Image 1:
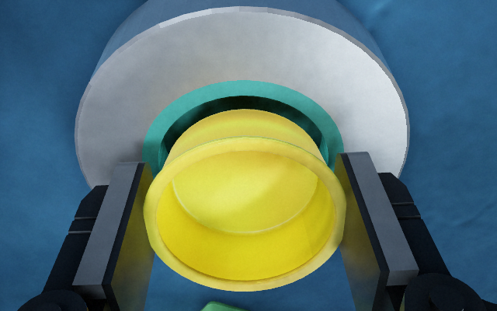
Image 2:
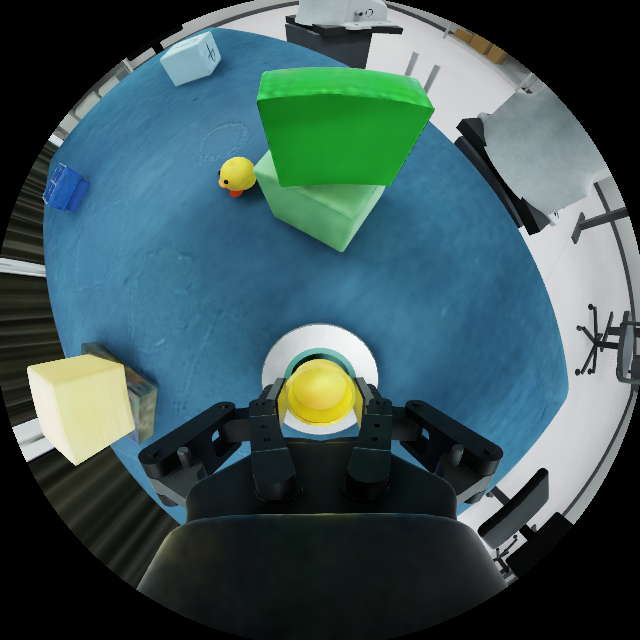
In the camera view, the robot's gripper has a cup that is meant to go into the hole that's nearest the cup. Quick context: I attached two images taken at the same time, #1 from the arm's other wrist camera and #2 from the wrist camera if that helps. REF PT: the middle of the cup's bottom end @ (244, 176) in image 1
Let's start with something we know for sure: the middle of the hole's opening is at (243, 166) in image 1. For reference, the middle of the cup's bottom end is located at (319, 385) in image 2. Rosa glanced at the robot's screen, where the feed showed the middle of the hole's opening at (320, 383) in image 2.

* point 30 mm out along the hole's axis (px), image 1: (245, 259)
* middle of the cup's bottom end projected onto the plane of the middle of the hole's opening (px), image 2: (319, 383)
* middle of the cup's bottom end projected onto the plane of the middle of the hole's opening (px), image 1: (244, 166)
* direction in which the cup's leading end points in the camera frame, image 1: [-0.02, -0.56, 0.83]
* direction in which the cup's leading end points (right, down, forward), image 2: [-0.01, -0.15, 0.99]
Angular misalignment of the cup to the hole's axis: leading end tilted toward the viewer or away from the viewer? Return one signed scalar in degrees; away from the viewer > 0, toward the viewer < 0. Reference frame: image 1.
7
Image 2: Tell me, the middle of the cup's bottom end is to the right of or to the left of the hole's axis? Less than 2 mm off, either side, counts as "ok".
ok
